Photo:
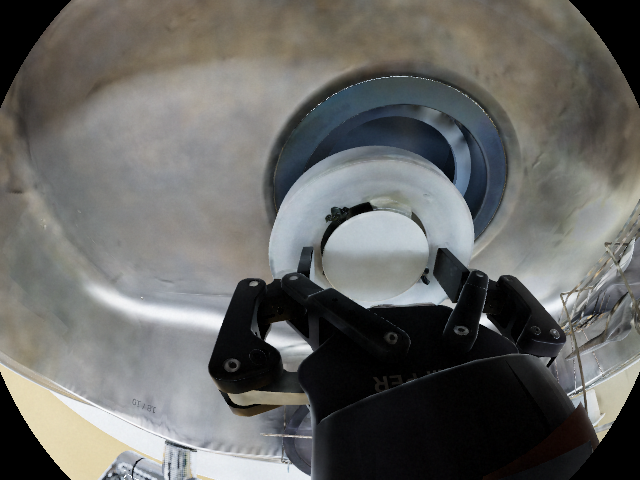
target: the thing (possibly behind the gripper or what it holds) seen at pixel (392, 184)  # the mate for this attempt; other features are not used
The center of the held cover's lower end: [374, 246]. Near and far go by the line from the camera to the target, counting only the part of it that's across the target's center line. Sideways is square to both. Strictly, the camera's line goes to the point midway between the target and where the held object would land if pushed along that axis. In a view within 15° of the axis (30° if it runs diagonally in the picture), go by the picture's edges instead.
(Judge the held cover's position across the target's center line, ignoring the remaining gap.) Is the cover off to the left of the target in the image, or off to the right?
It's off to the left.
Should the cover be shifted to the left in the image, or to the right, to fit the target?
It should be shifted to the right.
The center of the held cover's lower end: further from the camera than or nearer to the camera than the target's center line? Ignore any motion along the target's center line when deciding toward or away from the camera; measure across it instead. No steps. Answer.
further
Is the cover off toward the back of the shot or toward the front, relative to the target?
Toward the back
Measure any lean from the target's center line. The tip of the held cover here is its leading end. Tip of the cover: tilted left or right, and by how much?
Left by 5.2°
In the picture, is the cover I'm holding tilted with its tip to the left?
Yes
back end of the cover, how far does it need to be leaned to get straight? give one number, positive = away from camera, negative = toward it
+14.7°
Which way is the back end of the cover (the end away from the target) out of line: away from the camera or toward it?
Toward it
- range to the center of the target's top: 20.4 cm
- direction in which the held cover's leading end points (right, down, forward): [0.03, -0.50, 0.86]
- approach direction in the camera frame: [0.02, -0.72, 0.70]
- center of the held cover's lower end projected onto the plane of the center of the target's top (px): [366, 203]
